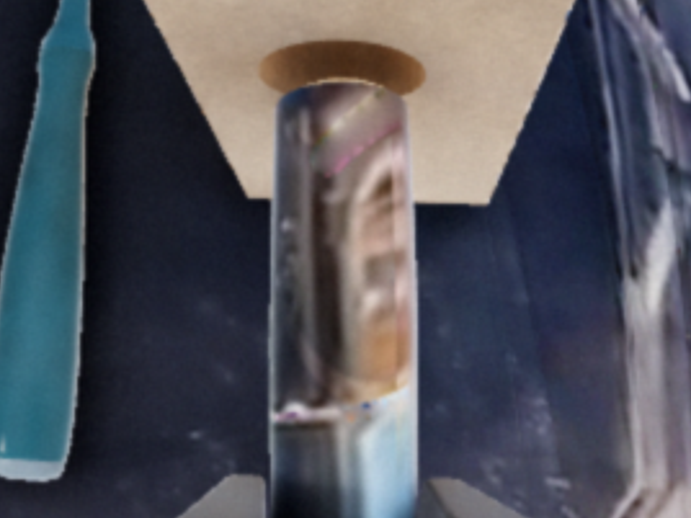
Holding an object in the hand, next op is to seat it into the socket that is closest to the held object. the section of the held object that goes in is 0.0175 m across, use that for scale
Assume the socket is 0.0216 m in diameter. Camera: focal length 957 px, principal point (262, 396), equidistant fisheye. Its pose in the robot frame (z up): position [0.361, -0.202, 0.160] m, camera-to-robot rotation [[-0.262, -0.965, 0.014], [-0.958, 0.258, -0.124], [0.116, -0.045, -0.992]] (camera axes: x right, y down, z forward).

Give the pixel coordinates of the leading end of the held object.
(341, 102)

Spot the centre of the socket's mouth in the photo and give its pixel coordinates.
(341, 74)

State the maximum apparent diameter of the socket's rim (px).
169 px

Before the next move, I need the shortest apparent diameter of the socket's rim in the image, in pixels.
63 px

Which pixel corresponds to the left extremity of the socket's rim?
(257, 72)

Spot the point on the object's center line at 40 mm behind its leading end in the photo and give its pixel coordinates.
(343, 412)

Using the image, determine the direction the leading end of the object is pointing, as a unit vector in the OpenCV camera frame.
[0.01, -0.99, 0.16]

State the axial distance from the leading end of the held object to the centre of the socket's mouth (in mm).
3.6 mm

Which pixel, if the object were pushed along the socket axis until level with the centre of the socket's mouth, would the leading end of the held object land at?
(341, 76)

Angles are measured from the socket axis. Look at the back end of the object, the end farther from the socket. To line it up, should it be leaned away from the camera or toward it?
Away

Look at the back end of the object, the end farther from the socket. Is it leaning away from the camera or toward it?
Toward it

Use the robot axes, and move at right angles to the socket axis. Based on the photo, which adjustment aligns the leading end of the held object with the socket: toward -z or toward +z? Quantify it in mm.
+z, 0.6 mm

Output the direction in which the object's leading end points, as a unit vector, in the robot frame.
[0.95, -0.29, -0.11]

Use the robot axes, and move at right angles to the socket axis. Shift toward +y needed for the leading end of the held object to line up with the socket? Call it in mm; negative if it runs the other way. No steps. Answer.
0.1

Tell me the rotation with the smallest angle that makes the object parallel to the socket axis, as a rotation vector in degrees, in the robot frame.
[-2, -6, -1]

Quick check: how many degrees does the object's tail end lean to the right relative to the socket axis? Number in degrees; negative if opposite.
2

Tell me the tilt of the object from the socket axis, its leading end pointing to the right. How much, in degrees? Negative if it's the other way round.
-2

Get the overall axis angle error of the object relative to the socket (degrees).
6°
